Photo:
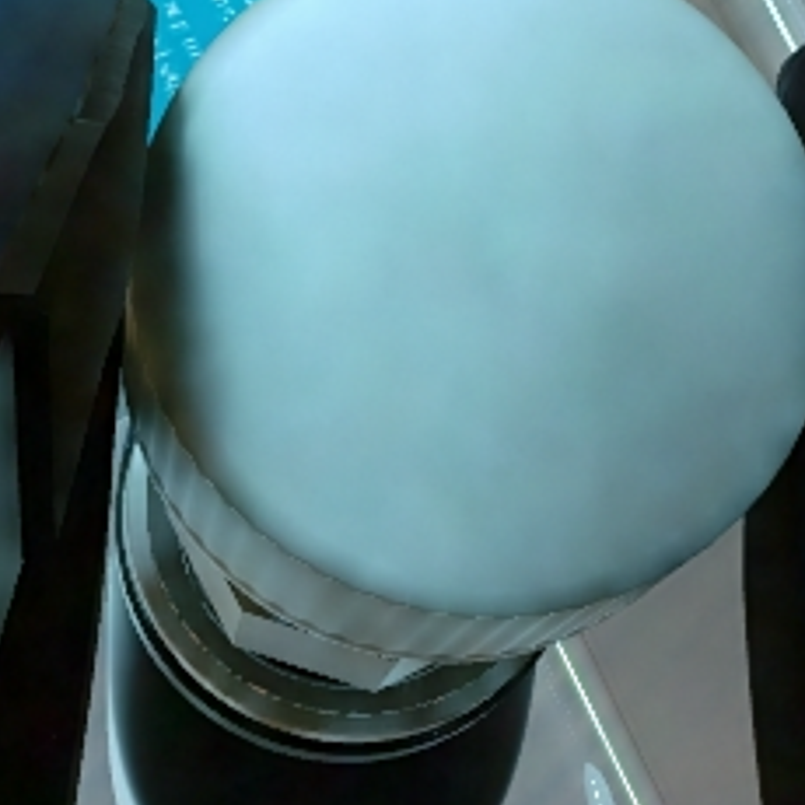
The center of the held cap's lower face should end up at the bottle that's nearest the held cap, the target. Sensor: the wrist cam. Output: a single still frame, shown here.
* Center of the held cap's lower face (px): (439, 341)
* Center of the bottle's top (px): (378, 454)
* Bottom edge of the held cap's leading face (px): (441, 663)
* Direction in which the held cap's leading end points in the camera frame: [-0.08, 0.28, 0.96]
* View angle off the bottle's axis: 15 degrees
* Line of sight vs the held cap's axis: 15 degrees
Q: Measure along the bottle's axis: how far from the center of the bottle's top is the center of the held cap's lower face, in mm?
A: Unclear when looking along the axis: roughly 19 to 34 mm. A side view would help.
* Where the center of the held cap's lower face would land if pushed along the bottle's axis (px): (374, 481)
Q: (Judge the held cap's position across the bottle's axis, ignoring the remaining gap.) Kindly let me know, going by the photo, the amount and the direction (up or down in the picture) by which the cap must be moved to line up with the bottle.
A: Up, 2 mm
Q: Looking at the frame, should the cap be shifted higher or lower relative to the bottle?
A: Higher
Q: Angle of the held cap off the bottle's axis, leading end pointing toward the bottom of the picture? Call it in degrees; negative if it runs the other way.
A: -3
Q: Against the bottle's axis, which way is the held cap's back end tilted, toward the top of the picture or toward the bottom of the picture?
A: Down
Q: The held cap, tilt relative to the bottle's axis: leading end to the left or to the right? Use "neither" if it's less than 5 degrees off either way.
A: neither
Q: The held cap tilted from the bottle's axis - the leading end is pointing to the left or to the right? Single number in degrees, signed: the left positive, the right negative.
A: 0
